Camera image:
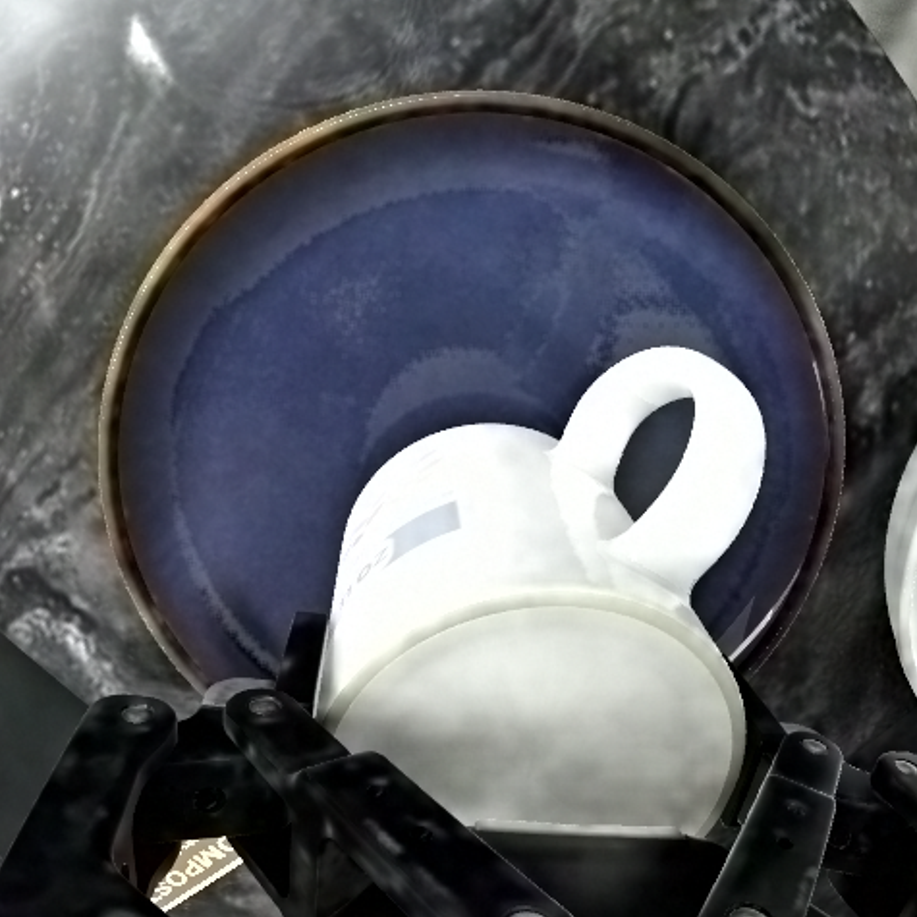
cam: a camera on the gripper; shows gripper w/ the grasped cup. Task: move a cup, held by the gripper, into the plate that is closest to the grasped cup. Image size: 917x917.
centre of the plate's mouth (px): x=484, y=505
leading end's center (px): x=485, y=561
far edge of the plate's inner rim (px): x=534, y=789
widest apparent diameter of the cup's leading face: 283 px
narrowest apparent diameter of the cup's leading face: 255 px
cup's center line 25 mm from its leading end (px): x=495, y=603
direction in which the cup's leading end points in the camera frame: [0.02, -0.46, 0.89]
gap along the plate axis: 1.0 mm
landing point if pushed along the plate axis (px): x=485, y=559
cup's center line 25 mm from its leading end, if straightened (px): x=493, y=603
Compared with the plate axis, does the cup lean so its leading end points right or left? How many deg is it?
1.1° left
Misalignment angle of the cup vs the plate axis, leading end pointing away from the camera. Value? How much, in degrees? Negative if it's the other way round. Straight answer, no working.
0.2
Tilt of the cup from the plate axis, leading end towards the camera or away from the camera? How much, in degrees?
0.2° away
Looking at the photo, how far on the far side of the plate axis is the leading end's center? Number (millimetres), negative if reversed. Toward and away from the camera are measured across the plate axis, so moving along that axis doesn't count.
16.2
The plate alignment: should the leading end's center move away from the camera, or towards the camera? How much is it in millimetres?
16.2 mm towards
